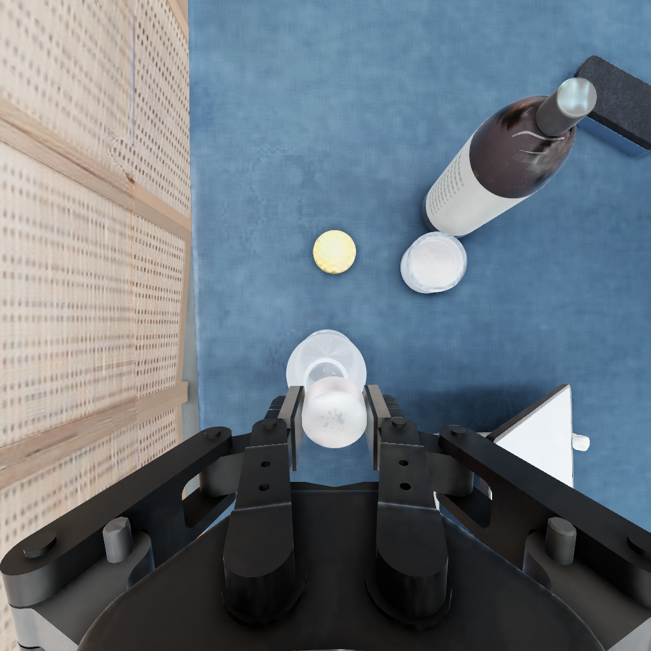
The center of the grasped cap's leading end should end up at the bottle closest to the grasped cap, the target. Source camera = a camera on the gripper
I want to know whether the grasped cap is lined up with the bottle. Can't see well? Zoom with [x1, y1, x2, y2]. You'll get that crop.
[270, 340, 390, 460]
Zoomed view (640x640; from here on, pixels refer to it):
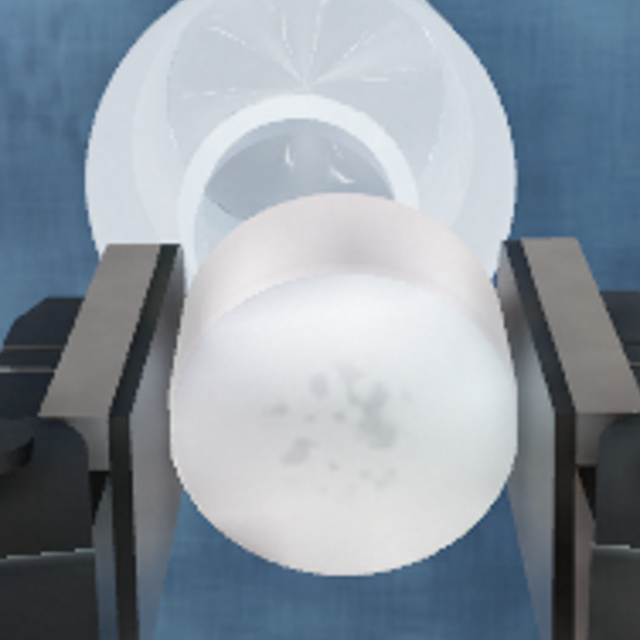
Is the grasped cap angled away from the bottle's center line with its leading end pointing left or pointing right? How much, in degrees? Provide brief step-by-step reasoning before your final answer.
Leading end at (341, 339)
10 mm back along its center line: (342, 398)
If it were straight, that would be at (343, 370)
The difference has a component of 0.2 px left
At about 11.52 px/mm, that's 0.2 / 11.52 = 0.0 mm
Its tail end leans asin(0.0 / 10) = 0° that way
So: 0 degrees
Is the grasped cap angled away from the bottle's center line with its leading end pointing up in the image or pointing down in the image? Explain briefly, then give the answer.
Leading end at (341, 339)
10 mm back along its center line: (342, 398)
If it were straight, that would be at (343, 370)
The difference has a component of 29.6 px down in the image
At about 11.39 px/mm, that's 29.6 / 11.39 = 2.6 mm
Its tail end leans asin(2.6 / 10) = 15° that way, so its leading end points up in the image
So: up
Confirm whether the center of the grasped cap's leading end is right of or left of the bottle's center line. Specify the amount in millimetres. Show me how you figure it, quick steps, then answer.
Leading end at (341, 339), bottle at (298, 215)
Gap along the axis ≈ 59.9 mm
Pushed straight on, it lands at (334, 214)
Its miss has a component of 36.4 px right
Scale that way ≈ 7.83 px/mm
Offset = 36.4 / 7.83 = 4.6 mm
So: right, 4.6 mm
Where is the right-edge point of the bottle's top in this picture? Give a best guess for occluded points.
(420, 215)
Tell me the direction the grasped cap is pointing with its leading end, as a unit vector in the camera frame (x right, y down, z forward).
[0.01, -0.28, 0.96]
